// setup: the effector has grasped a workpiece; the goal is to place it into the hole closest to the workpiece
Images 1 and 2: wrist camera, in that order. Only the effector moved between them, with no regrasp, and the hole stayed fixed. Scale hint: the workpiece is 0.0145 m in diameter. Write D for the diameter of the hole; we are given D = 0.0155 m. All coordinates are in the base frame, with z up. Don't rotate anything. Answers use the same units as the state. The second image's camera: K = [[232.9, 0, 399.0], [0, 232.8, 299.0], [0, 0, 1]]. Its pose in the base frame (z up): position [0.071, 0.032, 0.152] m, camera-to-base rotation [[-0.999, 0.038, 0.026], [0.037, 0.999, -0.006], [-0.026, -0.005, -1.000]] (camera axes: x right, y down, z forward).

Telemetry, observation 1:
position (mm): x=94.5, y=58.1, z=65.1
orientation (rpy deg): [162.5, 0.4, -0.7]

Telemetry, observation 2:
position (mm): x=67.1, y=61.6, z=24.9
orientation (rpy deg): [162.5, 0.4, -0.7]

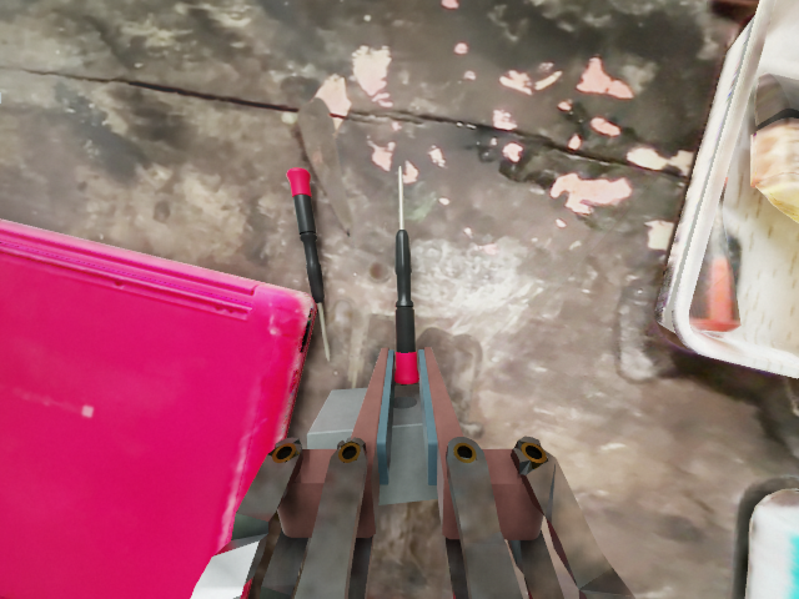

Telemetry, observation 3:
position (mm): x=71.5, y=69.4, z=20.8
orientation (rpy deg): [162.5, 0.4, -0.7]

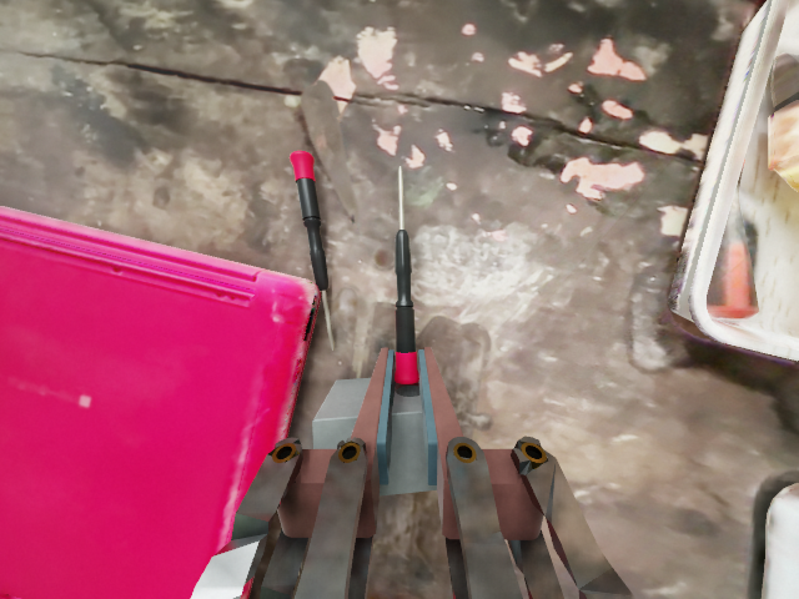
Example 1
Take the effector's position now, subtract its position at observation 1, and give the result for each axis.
x=-23.0, y=11.3, z=-44.3
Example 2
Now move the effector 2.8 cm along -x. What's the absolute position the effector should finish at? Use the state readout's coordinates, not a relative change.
x=43.5, y=69.4, z=20.8
